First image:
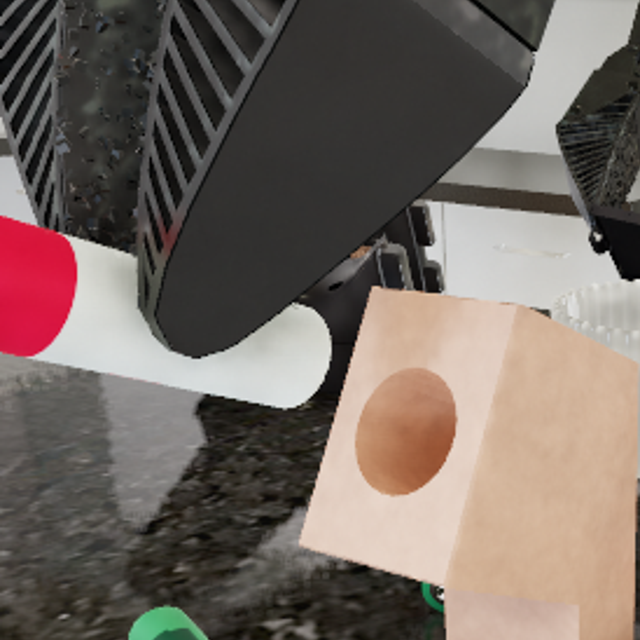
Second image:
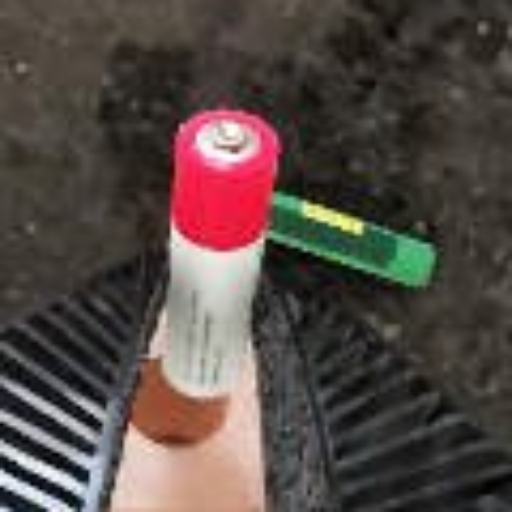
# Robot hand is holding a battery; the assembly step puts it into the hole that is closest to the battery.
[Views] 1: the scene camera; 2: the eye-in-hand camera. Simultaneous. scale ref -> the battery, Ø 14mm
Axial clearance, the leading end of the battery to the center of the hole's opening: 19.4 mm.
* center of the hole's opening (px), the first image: (404, 430)
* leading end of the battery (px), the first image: (295, 358)
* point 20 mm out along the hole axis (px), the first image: (299, 399)
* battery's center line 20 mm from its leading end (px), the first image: (160, 324)
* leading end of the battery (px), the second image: (203, 363)
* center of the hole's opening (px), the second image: (177, 398)
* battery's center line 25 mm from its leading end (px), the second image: (214, 260)
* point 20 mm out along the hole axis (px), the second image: (181, 334)
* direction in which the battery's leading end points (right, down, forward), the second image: [-0.09, 0.80, 0.59]
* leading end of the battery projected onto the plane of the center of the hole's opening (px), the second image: (197, 425)
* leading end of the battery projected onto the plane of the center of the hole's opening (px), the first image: (396, 392)
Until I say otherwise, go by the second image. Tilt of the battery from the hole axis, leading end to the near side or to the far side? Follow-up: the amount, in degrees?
near side, 4.0°
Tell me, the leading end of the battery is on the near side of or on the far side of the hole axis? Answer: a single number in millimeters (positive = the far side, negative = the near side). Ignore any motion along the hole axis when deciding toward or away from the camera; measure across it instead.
-5.2
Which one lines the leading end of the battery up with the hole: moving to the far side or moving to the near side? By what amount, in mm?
far side, 5.2 mm
